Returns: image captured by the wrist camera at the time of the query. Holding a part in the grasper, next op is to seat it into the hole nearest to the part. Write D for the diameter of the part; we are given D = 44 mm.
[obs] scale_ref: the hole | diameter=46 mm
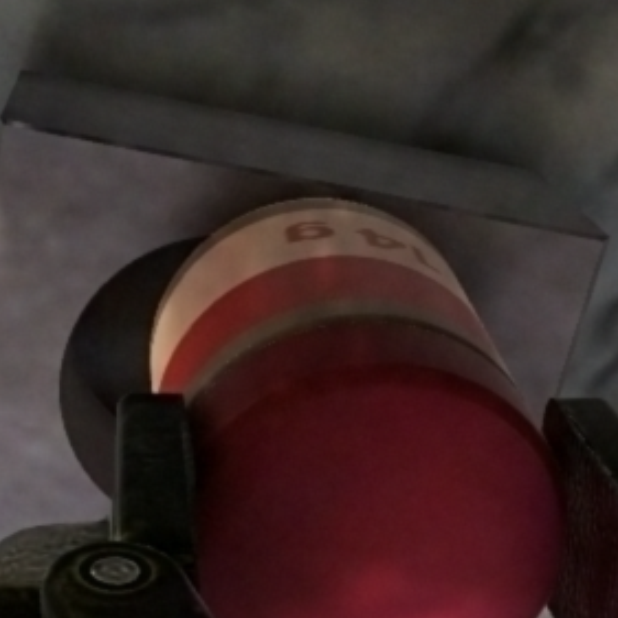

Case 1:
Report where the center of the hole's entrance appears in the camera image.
(220, 392)
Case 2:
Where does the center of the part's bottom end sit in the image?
(307, 343)
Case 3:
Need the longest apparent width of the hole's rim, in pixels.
322 px
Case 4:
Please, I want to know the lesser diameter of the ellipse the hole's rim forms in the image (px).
300 px
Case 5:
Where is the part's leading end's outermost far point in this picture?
(334, 474)
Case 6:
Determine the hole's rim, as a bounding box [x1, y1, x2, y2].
[60, 236, 381, 536]
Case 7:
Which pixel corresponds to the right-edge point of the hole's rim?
(380, 356)
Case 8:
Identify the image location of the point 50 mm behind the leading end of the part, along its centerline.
(363, 537)
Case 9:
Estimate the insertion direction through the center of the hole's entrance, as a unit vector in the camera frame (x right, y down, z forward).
[-0.02, -0.37, 0.93]
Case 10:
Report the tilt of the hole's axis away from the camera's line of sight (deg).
21°
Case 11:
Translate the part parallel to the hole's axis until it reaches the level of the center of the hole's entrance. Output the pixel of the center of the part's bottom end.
(305, 336)
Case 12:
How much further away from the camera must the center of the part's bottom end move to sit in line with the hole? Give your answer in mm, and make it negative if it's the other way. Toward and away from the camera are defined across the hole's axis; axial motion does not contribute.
+5
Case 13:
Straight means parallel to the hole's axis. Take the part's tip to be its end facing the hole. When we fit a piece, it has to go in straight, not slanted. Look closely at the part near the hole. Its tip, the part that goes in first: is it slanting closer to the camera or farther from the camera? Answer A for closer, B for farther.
A
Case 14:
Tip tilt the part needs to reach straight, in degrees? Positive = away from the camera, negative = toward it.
+6°
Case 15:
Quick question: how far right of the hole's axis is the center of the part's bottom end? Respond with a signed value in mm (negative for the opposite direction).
+13
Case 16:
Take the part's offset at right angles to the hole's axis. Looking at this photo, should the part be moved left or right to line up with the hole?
It should be moved left.
